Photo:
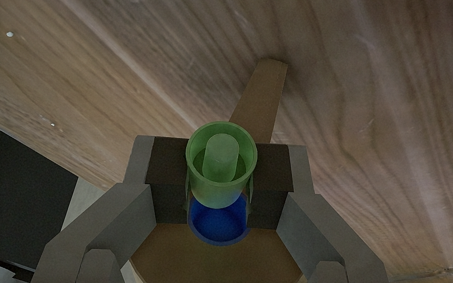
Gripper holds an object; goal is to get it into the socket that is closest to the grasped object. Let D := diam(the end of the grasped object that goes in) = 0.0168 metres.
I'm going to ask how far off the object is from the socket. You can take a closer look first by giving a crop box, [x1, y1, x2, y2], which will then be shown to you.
[140, 93, 330, 283]
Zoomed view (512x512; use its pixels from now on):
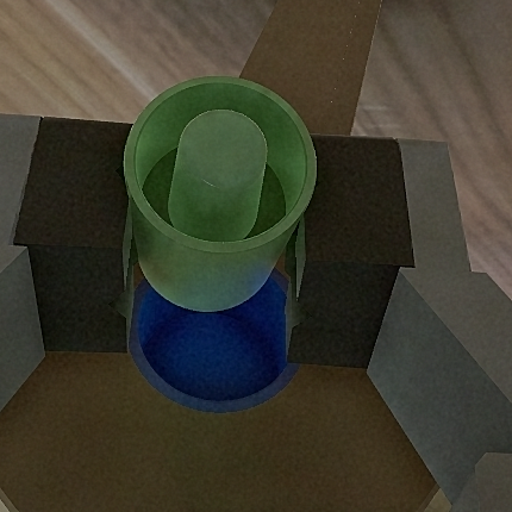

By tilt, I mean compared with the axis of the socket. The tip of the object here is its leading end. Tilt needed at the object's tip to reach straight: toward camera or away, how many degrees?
Toward, 13.5°

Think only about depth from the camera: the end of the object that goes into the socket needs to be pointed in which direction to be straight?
Toward the camera

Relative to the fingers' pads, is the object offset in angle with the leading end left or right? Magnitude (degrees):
2.0° left

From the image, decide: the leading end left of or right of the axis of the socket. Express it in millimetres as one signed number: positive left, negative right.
2.8

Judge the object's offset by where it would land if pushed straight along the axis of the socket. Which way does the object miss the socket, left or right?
left

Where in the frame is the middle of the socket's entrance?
[217, 324]

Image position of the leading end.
[206, 243]

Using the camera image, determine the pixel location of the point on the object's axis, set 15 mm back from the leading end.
[215, 195]

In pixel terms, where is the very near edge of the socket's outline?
[205, 399]

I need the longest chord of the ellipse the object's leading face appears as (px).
141

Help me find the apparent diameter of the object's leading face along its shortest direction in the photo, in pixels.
134

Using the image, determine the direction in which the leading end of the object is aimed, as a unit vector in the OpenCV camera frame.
[-0.08, 0.42, 0.91]

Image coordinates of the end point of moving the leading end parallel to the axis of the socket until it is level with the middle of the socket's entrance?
[195, 320]

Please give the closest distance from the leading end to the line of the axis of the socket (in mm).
2.8
